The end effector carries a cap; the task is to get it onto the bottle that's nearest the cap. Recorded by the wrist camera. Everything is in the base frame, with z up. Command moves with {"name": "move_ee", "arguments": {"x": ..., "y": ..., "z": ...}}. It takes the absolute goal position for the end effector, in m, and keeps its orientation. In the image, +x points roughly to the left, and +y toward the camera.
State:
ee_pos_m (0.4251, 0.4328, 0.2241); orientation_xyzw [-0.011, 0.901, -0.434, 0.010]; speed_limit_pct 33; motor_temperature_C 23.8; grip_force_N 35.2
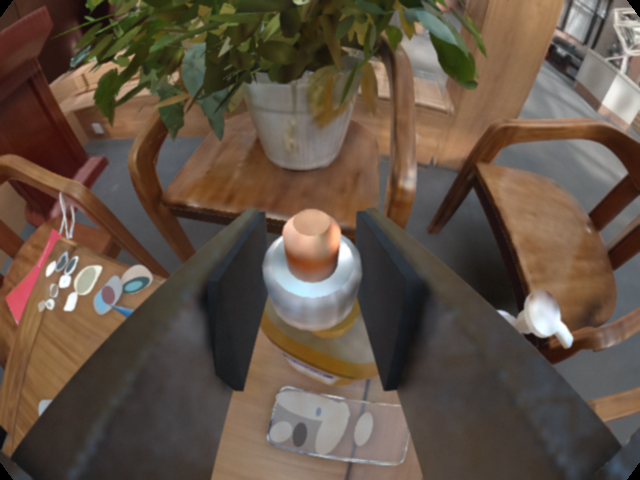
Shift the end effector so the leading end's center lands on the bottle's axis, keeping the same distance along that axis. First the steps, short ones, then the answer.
Now at (0.4251, 0.4328, 0.2241)
Move by (-0.0070, -0.0009, 0.0000)
x: 0.4251 - 0.0070 = 0.4181
y: 0.4328 - 0.0009 = 0.4319
z: 0.2241 + 0.0000 = 0.2241
So: {"name": "move_ee", "arguments": {"x": 0.4181, "y": 0.4319, "z": 0.2241}}
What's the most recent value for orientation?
[-0.011, 0.901, -0.434, 0.010]
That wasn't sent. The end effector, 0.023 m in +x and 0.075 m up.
{"name": "move_ee", "arguments": {"x": 0.4481, "y": 0.4328, "z": 0.2991}}
